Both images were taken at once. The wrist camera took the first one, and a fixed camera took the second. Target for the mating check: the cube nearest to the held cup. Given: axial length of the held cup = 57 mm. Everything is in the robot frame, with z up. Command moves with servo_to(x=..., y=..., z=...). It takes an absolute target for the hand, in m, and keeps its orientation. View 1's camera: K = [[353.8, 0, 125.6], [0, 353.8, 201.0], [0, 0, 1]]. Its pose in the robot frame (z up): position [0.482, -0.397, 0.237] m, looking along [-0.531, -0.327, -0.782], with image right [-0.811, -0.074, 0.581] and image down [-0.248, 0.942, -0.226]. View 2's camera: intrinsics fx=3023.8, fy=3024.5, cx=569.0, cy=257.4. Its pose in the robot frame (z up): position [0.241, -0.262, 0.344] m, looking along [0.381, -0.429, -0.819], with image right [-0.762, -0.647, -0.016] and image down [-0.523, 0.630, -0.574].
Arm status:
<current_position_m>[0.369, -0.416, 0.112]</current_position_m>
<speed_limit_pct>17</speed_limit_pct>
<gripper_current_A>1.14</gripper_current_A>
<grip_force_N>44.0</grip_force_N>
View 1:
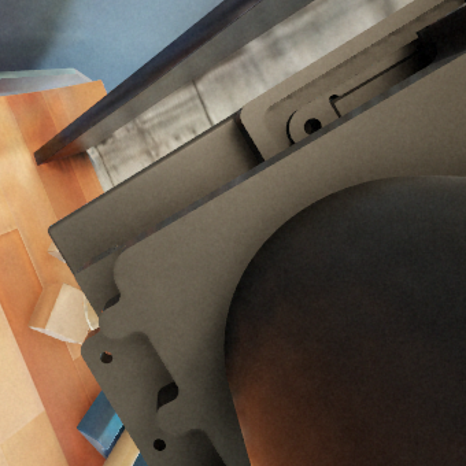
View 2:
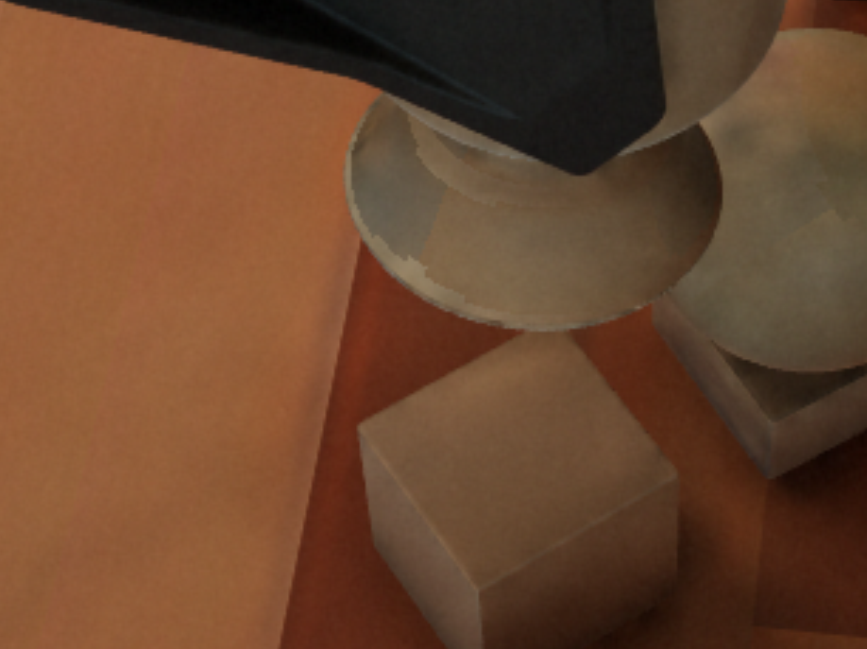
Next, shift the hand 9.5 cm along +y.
servo_to(x=0.369, y=-0.321, z=0.112)
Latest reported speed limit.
17%
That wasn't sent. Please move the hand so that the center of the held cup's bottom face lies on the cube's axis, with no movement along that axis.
servo_to(x=0.369, y=-0.411, z=0.112)
